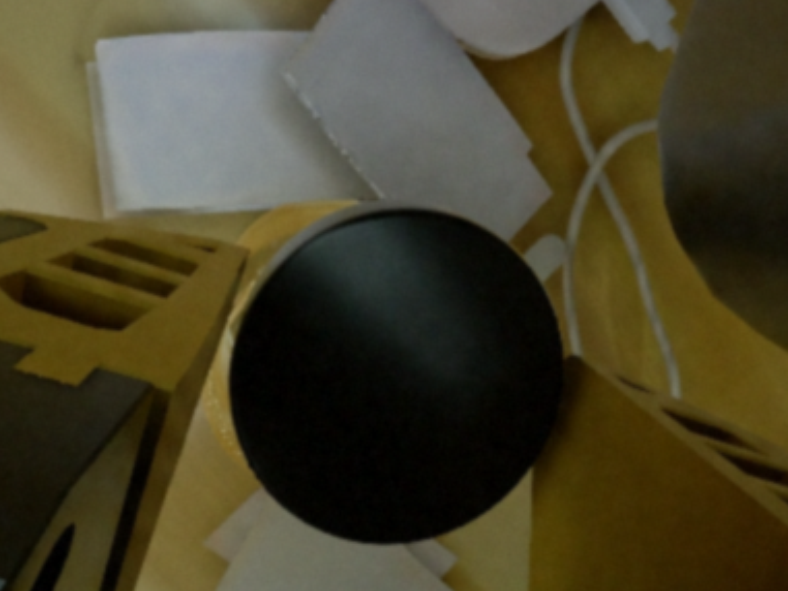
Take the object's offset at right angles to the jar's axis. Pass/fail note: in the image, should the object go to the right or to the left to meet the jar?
To the left
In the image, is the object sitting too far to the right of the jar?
Yes
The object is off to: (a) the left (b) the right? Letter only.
b
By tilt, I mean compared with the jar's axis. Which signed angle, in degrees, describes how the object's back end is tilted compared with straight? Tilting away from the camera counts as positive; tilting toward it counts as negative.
-3°
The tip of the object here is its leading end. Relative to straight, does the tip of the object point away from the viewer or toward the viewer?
away
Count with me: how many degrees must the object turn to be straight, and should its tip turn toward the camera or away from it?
3 degrees, toward the camera.
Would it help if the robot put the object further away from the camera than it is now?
Yes
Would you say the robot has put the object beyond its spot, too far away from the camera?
No
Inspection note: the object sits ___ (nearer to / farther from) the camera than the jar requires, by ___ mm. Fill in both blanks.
Nearer to, 5.7 mm
